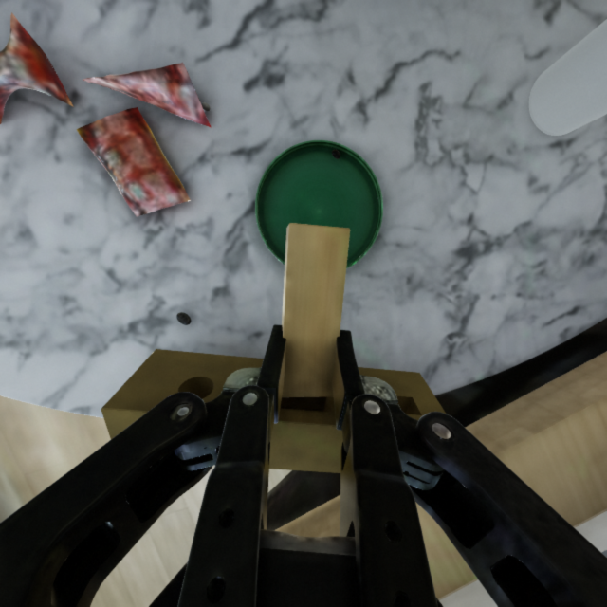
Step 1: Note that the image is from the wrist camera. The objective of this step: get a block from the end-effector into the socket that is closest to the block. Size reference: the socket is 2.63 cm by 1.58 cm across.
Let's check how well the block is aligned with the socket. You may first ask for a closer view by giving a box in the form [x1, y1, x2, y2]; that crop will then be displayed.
[170, 170, 480, 480]
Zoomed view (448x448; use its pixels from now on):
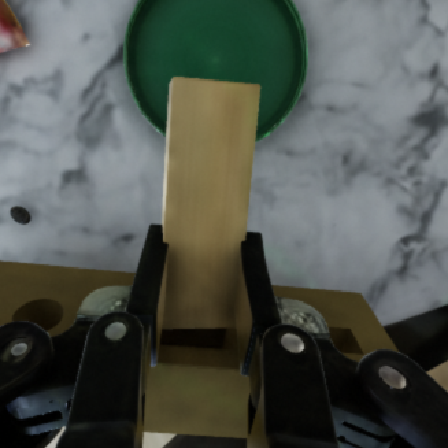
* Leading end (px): (195, 317)
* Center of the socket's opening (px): (193, 328)
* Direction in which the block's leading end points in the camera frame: [-0.07, 0.98, 0.18]
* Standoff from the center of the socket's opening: 4 mm
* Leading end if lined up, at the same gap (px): (195, 318)
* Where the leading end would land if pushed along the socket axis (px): (193, 326)
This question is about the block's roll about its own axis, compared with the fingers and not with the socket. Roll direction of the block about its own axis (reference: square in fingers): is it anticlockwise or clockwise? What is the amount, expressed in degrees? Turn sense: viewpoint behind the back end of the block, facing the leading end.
Anticlockwise, 9 degrees
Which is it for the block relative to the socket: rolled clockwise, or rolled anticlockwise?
Anticlockwise
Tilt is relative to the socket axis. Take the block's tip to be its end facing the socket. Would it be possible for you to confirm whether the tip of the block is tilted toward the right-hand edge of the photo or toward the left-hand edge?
It is tilted toward the right-hand edge.
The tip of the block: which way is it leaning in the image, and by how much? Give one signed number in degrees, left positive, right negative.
-4°
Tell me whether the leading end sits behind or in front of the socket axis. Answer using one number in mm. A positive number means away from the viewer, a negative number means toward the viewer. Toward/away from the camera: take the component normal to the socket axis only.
1
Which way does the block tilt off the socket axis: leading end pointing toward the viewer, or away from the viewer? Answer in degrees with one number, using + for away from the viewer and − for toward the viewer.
-14
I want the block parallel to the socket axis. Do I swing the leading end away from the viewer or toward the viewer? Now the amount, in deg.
Away, 14 degrees
